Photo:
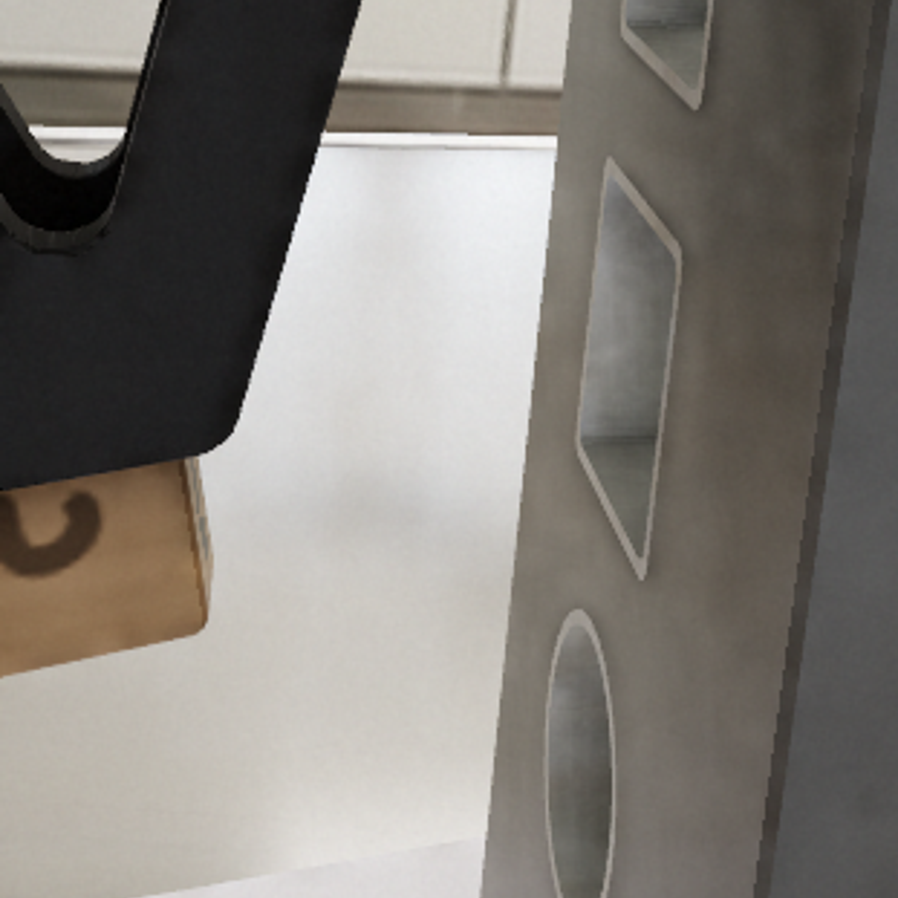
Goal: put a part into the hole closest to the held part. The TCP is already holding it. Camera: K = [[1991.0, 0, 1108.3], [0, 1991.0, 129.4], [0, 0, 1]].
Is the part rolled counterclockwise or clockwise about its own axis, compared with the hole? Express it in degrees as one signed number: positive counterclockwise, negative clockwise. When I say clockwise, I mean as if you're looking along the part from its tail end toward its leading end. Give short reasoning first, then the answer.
Across its leading end, its midline runs from (171, 325) to (214, 602)
Matched to the hole, that would run from (170, 333) to (214, 589)
So it's rolled about 15° counterclockwise
Answer: 15
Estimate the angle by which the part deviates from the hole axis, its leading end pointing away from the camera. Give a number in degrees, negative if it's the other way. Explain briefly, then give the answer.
If it were straight, the part would be seen about 87° from end-on
It's seen about 93° from end-on
Its tail end leans 93 - 87 = 6° away from the camera, so its leading end points towards the camera
Answer: -6
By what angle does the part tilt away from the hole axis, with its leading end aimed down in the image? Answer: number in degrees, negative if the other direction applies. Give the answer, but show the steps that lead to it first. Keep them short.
Leading end at (193, 464)
10 mm back along its center line: (23, 495)
If it were straight, that would be at (20, 469)
The difference has a component of 27.3 px down in the image
At about 15.87 px/mm, that's 27.3 / 15.87 = 1.7 mm
Its tail end leans asin(1.7 / 10) = 10° that way, so its leading end points up in the image
Answer: -10
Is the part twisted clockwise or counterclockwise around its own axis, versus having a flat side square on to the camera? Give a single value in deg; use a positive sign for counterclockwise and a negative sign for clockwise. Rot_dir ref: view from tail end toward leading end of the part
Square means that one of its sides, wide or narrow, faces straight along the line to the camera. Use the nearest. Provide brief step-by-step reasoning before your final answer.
Across its leading end, its midline runs from (171, 325) to (214, 602)
Square to the camera, that would run from (172, 324) to (213, 605)
So it's rolled about 9° clockwise
Answer: -9
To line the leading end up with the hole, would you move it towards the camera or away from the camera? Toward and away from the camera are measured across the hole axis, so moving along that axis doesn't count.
Towards
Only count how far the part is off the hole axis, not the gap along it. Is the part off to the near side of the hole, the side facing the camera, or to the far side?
far
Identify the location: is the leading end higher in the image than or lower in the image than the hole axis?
Lower
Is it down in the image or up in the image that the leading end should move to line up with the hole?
Up
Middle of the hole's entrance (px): (624, 358)
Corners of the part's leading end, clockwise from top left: (176, 311), (217, 572), (211, 636), (165, 340)
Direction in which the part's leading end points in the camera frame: [0.91, -0.14, 0.39]
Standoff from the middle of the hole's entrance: 27.1 mm
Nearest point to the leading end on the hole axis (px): (201, 361)
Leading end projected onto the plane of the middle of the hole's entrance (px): (604, 452)
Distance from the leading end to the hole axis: 8.6 mm
